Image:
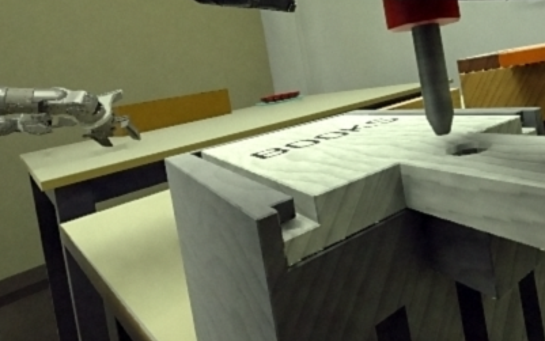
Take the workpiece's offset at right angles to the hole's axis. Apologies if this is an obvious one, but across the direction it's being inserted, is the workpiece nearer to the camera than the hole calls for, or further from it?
further
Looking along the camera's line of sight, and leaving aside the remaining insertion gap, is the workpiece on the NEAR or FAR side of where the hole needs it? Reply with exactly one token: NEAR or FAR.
FAR
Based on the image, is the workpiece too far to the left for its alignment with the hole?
Yes
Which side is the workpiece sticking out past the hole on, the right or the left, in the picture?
left
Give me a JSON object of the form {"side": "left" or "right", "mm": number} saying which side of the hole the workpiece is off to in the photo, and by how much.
{"side": "left", "mm": 5}
